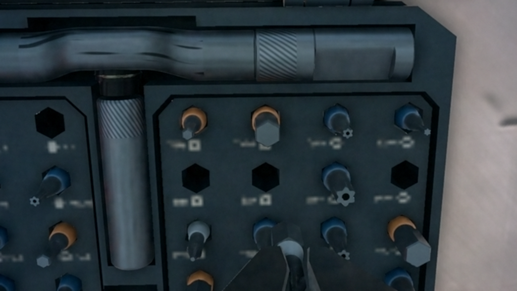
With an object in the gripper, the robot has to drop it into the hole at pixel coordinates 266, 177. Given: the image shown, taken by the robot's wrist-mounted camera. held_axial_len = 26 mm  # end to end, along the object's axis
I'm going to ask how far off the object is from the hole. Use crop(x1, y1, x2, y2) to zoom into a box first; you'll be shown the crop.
crop(150, 71, 370, 291)
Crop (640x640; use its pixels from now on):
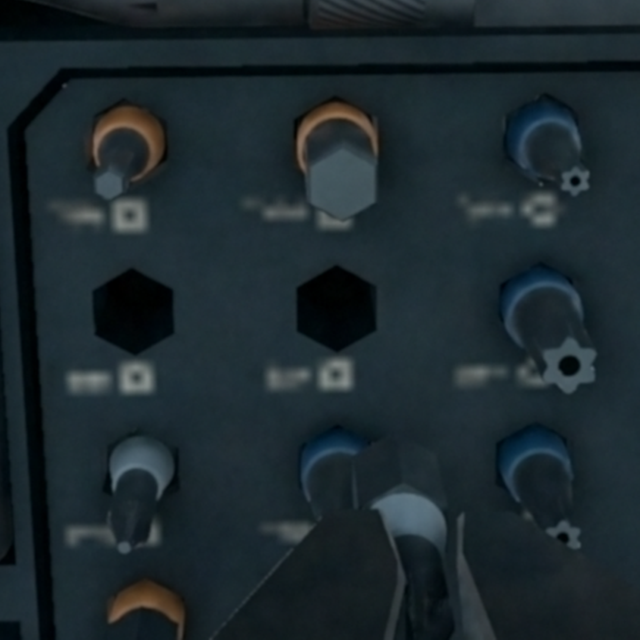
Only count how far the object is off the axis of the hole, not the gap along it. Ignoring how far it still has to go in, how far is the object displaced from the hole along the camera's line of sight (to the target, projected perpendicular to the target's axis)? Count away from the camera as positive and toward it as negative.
+7 mm
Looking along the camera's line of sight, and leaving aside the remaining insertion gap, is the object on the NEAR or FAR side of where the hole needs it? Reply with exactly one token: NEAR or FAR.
FAR
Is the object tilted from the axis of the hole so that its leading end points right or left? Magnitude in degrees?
0 degrees
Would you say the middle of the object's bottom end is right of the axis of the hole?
Yes
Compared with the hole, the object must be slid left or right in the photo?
Left
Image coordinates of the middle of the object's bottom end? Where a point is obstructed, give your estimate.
(393, 472)
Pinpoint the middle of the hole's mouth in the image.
(337, 308)
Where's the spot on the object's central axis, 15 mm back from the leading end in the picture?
(409, 569)
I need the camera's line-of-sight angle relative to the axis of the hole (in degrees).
19
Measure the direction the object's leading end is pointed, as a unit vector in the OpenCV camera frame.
[-0.02, -0.27, 0.96]
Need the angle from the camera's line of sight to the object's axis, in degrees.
26
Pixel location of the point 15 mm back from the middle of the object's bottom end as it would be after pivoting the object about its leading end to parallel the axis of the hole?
(408, 567)
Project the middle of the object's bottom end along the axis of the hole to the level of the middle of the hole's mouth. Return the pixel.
(378, 381)
